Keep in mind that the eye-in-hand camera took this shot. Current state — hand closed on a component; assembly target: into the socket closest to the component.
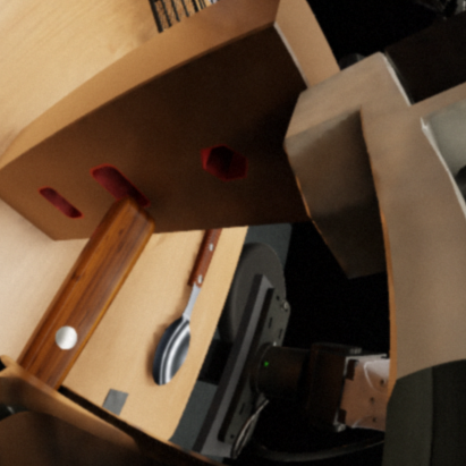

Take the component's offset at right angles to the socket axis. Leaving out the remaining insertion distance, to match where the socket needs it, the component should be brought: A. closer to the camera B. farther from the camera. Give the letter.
A
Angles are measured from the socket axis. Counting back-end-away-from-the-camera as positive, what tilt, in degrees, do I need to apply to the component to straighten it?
3.5 degrees
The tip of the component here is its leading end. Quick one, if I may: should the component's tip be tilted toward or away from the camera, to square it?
Toward
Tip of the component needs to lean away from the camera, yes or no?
No
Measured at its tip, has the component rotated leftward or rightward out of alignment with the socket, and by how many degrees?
Rightward, 4.3°
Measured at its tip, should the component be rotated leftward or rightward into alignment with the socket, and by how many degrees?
Leftward, 4.3°
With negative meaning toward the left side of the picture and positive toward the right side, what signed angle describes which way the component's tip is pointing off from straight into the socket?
+4.3°
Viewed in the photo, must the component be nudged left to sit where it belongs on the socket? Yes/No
Yes
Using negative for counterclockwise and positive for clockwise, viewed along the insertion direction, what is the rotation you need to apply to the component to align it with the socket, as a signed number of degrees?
+9.7°
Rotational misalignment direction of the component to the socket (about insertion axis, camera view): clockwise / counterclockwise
counterclockwise
